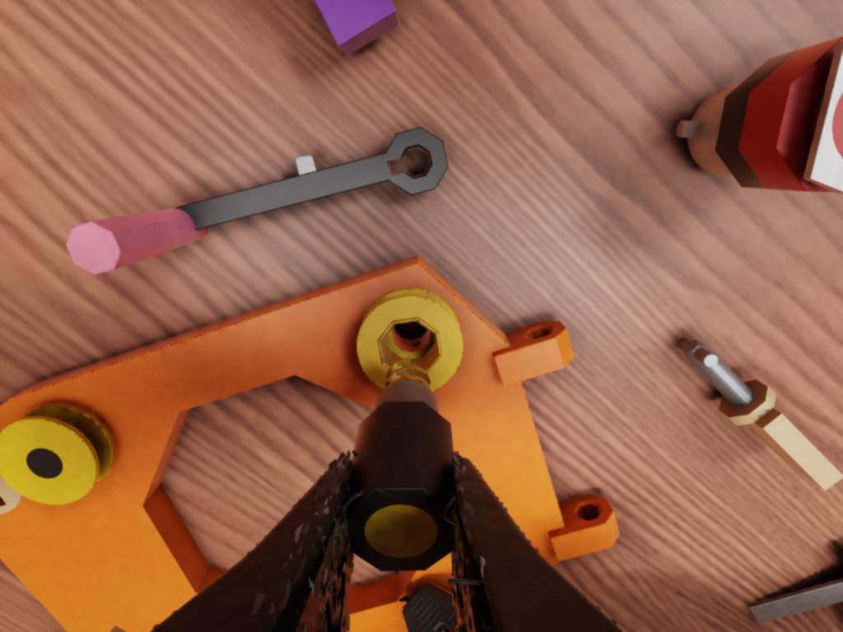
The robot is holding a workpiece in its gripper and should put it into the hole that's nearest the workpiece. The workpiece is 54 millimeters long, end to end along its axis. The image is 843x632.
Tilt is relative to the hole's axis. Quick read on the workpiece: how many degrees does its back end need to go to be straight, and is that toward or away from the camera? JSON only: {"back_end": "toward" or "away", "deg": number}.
{"back_end": "toward", "deg": 7}

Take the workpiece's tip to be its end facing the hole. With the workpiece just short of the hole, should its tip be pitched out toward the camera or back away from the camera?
Back away from the camera
